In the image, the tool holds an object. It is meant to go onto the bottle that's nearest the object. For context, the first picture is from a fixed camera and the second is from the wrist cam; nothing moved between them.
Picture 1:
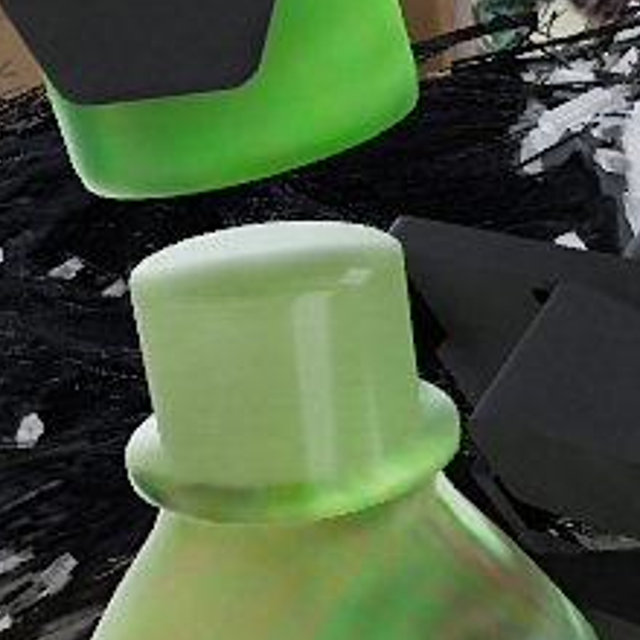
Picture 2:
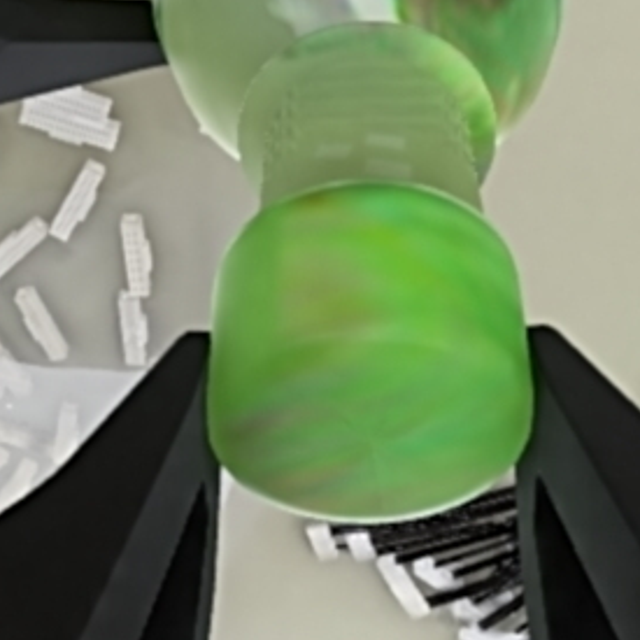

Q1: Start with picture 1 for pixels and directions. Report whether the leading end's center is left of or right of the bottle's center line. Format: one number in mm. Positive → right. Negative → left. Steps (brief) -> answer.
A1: Leading end at (250, 135), bottle at (265, 261)
Gap along the axis ≈ 11.2 mm
Pushed straight on, it lands at (268, 259)
Its miss has a component of 2.6 px right
Scale that way ≈ 11.34 px/mm
Offset = 2.6 / 11.34 = 0.2 mm
So: +0.2

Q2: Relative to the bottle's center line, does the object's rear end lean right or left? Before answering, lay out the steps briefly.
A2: Leading end at (250, 135)
10 mm back along its center line: (218, 20)
If it were straight, that would be at (234, 17)
The difference has a component of 16.1 px left
At about 12.08 px/mm, that's 16.1 / 12.08 = 1.3 mm
Its rear end leans asin(1.3 / 10) = 7° that way, so its leading end points right
So: Left

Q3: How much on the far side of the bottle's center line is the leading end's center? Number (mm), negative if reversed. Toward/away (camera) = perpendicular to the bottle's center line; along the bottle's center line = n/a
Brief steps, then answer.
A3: Picture 1: leading end at (250, 135), bottle at (265, 261)
Picture 2: leading end at (366, 288), bottle at (371, 225)
Let g be the gap along the axis, d the offset away from picture 1's camera, and s the offset to the right in picture 1
s ≈ 0.2 mm
In picture 1 it looks 10.8 mm out along the axis: 0.95 g + 0.3 d = 10.8
In picture 2 it looks -0.6 mm across the axis (right is positive): -1.0 d - 0.03 s = -0.6
Solving: g = 11.2 mm, d = 0.6 mm
So: +0.6

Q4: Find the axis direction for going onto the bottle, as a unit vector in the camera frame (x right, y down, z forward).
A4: [0.10, 0.91, 0.41]

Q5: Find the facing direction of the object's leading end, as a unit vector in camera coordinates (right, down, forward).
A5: [0.23, 0.88, 0.42]

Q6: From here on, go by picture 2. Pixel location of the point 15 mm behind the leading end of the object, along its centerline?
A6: (369, 405)

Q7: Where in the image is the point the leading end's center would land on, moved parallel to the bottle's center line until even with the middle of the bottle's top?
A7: (365, 224)
